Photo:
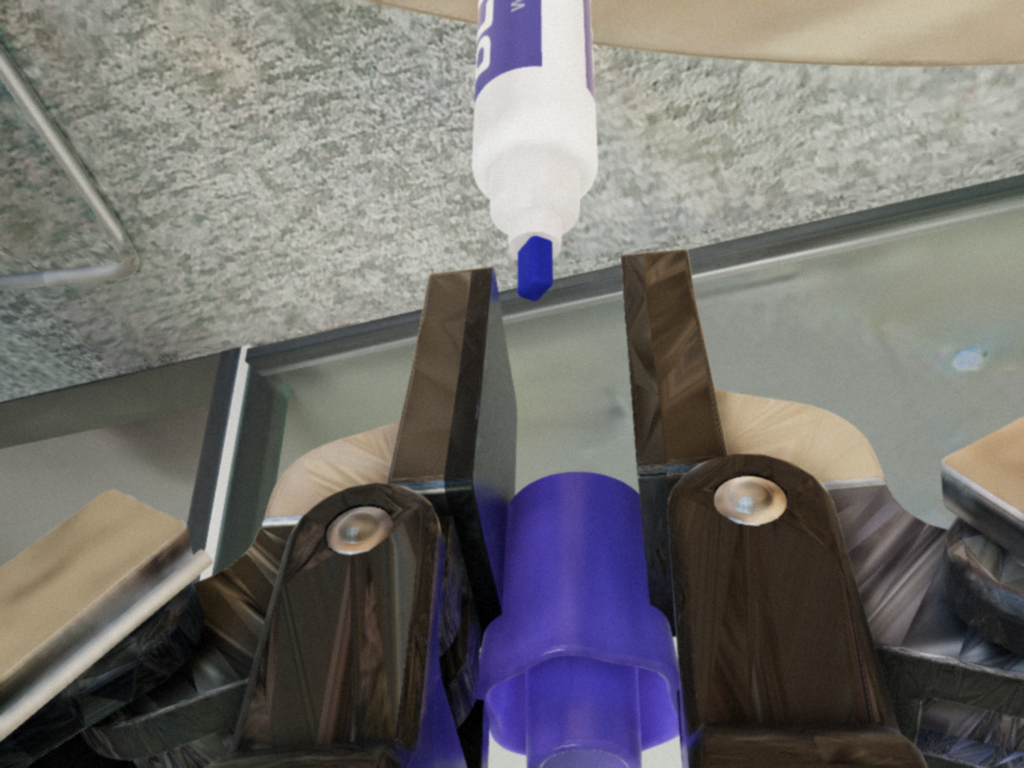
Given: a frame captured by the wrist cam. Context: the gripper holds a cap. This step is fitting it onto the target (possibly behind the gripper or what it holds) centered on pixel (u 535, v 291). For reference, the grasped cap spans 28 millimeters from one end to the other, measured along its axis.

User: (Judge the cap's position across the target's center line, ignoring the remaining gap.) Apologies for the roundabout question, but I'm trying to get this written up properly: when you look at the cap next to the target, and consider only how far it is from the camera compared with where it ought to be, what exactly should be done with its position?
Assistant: Move it farther from the camera
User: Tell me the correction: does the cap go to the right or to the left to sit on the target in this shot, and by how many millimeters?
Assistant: To the left, 4.5 millimeters
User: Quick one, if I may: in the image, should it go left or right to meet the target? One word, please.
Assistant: left
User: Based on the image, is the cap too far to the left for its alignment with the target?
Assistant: No
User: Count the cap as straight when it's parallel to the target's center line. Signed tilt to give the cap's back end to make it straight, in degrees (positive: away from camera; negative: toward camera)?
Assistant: +19°
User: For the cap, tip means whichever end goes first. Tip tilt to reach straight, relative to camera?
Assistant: 19° toward the camera.
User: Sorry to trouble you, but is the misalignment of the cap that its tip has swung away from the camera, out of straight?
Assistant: Yes
